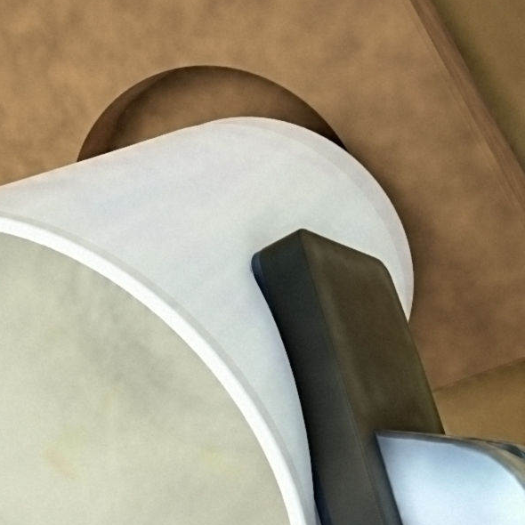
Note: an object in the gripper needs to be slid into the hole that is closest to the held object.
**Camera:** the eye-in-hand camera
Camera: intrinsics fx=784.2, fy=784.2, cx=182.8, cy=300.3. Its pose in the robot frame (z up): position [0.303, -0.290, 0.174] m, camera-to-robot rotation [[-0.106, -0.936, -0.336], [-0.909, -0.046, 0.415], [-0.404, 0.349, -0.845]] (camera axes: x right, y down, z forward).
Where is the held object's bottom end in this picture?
(255, 272)
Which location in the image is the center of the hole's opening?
(209, 233)
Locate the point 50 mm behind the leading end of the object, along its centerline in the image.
(144, 381)
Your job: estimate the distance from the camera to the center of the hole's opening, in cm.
16.7 cm
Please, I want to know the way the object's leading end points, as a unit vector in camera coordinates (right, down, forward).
[0.42, -0.36, 0.83]
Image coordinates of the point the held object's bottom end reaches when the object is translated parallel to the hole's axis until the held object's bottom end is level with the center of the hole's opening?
(260, 267)
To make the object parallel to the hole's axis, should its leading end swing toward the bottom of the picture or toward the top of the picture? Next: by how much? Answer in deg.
down, 1°
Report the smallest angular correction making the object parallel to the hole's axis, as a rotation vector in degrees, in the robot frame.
[1, 1, 0]
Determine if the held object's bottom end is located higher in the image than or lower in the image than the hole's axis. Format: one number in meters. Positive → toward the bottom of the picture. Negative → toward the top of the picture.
+0.0059
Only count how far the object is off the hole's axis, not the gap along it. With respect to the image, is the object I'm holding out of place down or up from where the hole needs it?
down
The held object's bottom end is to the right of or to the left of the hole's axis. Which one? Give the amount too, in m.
right, 0.0117 m
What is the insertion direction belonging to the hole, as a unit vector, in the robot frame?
[0.00, 0.00, -1.00]
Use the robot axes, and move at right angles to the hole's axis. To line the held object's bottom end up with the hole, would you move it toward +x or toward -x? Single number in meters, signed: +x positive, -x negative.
+0.0073
